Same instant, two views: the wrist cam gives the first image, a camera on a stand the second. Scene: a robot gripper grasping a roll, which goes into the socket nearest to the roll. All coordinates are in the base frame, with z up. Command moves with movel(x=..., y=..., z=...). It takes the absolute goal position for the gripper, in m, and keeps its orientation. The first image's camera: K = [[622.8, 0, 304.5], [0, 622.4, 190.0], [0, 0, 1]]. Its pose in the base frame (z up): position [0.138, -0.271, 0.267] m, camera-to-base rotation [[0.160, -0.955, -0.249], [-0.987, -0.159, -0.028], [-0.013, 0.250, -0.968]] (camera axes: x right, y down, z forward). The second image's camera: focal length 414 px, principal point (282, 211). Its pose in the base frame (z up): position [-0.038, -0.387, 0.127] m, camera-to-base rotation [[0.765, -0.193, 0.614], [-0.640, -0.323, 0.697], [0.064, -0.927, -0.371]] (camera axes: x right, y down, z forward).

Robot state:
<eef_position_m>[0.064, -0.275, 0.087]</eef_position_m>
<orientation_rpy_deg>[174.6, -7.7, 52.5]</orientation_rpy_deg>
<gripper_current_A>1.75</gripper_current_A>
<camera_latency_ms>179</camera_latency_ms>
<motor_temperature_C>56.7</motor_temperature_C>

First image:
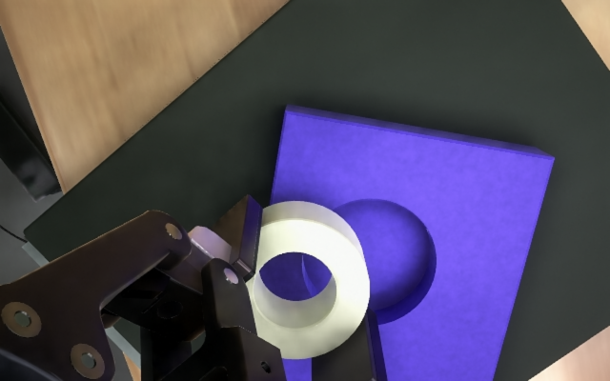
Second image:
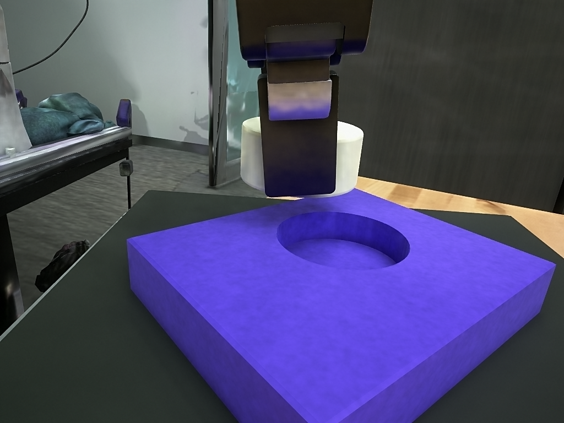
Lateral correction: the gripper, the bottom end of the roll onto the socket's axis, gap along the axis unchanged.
movel(x=0.064, y=-0.300, z=0.087)
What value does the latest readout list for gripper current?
1.75 A
